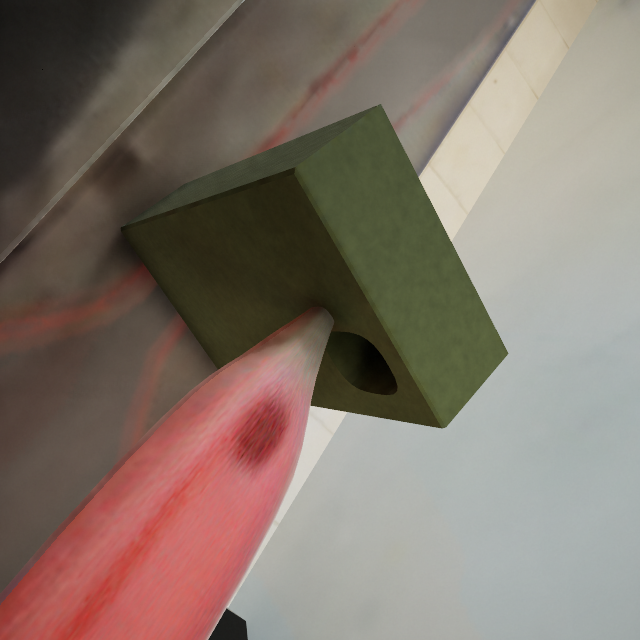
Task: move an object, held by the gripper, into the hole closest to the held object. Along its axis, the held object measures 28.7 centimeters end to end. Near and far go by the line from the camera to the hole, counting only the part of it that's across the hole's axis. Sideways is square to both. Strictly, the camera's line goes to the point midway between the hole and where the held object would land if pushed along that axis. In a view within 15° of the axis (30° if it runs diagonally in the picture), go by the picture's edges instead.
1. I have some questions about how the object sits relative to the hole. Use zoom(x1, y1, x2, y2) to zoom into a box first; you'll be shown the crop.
zoom(120, 190, 410, 480)
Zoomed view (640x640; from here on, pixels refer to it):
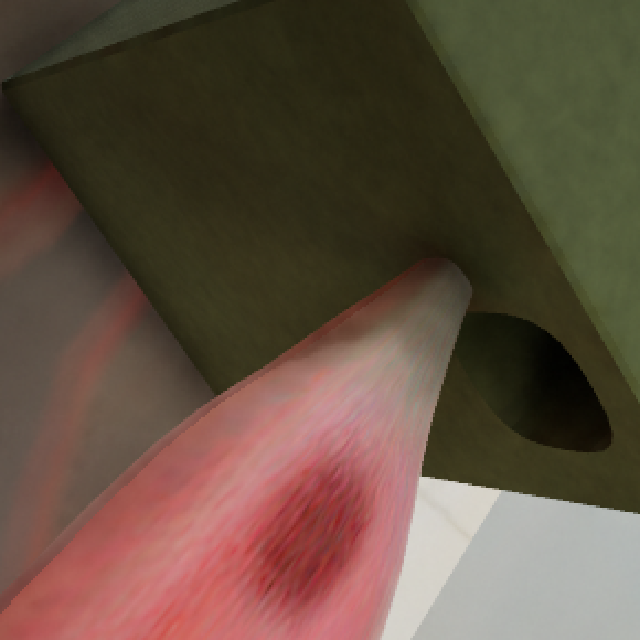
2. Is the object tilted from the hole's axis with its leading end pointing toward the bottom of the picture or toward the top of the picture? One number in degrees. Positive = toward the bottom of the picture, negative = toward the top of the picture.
-8.2
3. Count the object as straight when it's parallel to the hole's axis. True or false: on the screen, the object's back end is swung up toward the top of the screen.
False
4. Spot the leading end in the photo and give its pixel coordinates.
[445, 277]
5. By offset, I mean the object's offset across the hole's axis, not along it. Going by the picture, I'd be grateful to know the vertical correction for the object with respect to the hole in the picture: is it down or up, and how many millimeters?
Down, 10 mm
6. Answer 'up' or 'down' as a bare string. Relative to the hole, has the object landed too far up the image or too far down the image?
up
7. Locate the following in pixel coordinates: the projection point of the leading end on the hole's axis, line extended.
[523, 386]
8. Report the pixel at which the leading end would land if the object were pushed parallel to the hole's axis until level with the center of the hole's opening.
[449, 273]
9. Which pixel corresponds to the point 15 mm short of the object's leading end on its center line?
[330, 424]
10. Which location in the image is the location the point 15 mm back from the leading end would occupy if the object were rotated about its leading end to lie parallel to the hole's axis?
[301, 409]
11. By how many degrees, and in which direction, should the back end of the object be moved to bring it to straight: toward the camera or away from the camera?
5.9°, away from the camera
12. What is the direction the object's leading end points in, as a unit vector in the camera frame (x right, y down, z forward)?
[0.51, -0.66, 0.55]
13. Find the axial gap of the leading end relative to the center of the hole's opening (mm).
0
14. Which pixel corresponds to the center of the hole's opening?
[527, 382]
